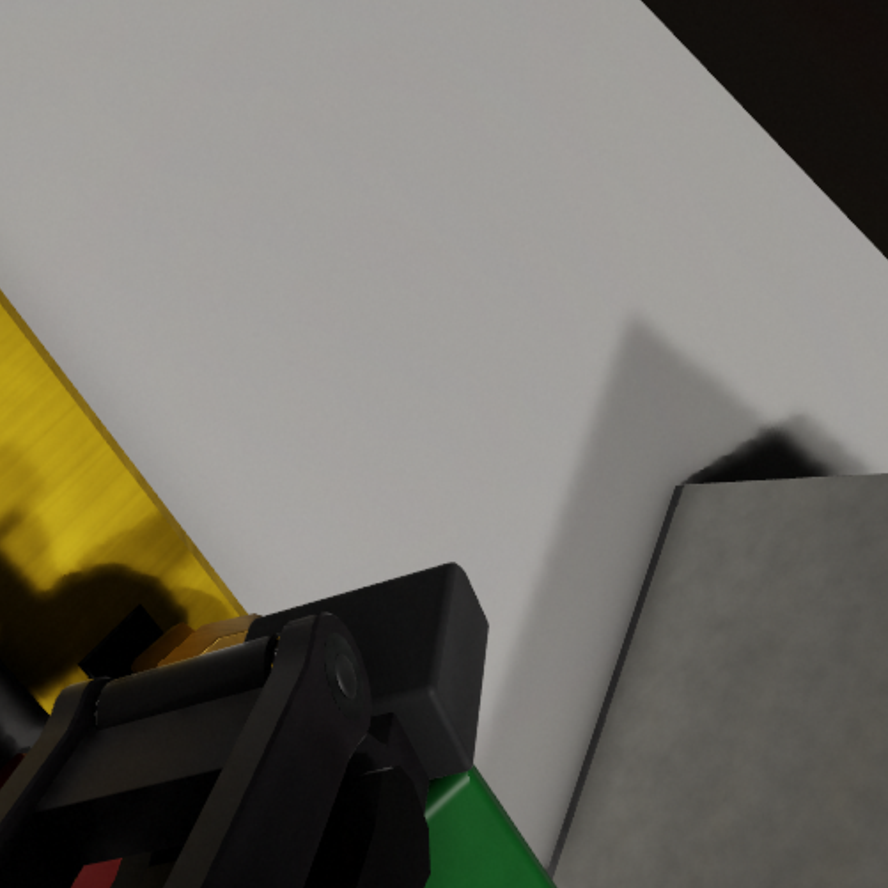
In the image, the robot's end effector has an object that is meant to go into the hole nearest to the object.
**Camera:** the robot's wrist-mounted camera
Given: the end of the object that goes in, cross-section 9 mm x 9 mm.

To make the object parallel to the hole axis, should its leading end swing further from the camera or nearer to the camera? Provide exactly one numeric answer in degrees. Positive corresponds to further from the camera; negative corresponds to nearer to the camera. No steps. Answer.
-2.1
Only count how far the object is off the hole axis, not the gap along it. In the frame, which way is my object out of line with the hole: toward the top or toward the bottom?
top
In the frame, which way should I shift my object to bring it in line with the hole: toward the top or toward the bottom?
bottom
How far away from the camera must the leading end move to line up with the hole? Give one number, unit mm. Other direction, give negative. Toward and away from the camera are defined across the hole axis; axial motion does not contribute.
-2.3
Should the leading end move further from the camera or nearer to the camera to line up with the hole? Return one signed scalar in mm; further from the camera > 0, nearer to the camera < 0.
-2.3
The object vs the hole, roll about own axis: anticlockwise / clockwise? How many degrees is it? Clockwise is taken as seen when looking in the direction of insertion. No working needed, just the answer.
Anticlockwise, 0.9°
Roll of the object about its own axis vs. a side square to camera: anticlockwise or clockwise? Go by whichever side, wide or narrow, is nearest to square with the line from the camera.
Clockwise
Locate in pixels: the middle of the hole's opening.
(136, 666)
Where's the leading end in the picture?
(167, 662)
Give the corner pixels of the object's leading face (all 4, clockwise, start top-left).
(127, 661), (173, 620), (207, 663), (162, 703)
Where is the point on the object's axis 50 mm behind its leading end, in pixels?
(358, 813)
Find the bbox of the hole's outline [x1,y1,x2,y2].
[83, 609, 186, 722]
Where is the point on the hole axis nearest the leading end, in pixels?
(150, 668)
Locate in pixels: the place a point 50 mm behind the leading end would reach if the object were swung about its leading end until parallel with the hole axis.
(401, 703)
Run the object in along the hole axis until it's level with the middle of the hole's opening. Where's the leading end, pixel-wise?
(153, 659)
